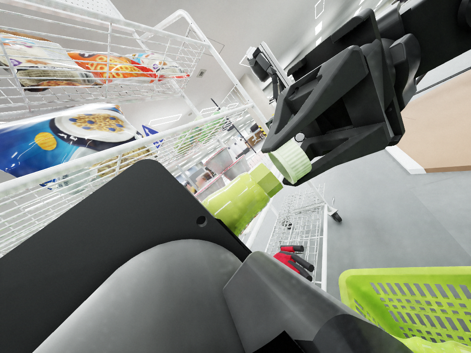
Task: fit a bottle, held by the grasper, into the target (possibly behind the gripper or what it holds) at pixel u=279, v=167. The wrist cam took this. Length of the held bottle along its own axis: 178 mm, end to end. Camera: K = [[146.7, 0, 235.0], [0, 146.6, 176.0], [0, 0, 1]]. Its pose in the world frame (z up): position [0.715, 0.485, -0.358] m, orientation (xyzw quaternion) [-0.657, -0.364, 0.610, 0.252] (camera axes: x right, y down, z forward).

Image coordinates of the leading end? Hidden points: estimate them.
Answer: (271, 174)
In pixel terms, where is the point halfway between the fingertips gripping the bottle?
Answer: (184, 243)
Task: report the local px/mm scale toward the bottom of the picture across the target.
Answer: 1.3
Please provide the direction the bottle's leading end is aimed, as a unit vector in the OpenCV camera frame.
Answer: [0.74, -0.67, -0.10]
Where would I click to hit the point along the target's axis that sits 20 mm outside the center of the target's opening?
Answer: (258, 182)
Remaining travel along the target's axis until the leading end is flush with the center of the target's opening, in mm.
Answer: 8.2 mm
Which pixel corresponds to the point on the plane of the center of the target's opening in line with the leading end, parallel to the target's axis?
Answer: (279, 167)
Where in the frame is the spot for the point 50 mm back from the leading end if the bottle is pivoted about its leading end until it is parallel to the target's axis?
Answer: (220, 211)
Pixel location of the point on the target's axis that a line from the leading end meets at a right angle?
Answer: (270, 173)
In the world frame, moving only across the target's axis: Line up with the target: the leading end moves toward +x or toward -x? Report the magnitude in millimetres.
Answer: Unclear from this view: somewhere between 8.0 mm -x and 3.0 mm +x. I'd look again from closer, or from another side.
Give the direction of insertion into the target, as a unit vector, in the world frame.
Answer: [0.00, 1.00, 0.00]
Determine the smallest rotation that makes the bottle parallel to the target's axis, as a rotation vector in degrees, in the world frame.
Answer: [-4, 0, -1]
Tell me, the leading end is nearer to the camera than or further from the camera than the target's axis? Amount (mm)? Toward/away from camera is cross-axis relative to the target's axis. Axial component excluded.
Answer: Unclear from this view: probably between 9.0 mm nearer and 10.0 mm further. A closer look or another angle would help.
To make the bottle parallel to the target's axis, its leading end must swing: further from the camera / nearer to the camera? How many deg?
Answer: 0 degrees
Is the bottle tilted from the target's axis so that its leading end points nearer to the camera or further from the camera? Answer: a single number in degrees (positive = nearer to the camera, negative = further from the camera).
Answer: 0
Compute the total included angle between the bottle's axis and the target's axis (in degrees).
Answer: 4 degrees
